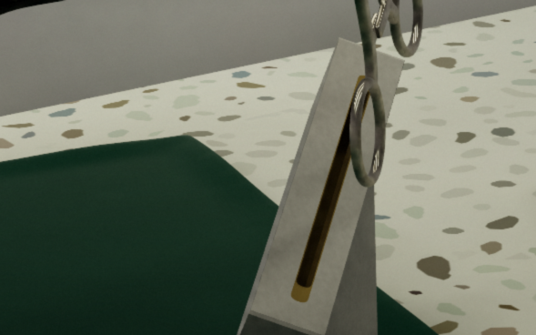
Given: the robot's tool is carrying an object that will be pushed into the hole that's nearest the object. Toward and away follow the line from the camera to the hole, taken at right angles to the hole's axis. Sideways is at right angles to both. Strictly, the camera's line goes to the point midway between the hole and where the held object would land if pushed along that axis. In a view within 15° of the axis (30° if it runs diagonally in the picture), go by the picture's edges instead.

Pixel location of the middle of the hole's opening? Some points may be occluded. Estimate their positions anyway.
(334, 182)
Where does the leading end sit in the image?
(396, 107)
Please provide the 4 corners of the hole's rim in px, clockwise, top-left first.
(356, 86), (370, 90), (310, 289), (295, 283)
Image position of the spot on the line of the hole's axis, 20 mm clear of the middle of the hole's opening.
(350, 146)
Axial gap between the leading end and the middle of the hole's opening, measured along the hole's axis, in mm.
43.6 mm
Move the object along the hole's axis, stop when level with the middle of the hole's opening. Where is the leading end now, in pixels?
(357, 190)
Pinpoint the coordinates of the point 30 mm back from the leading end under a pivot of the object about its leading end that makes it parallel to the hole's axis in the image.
(428, 40)
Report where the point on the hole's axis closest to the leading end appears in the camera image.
(371, 98)
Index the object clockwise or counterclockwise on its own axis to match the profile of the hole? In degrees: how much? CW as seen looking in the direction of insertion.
0 degrees
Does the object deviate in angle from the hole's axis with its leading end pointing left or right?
Right
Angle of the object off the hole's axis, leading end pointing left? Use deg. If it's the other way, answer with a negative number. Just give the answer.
-27
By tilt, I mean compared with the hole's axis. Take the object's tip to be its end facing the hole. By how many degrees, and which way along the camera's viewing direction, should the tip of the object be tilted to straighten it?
2° away from the camera
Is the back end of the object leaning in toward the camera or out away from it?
away
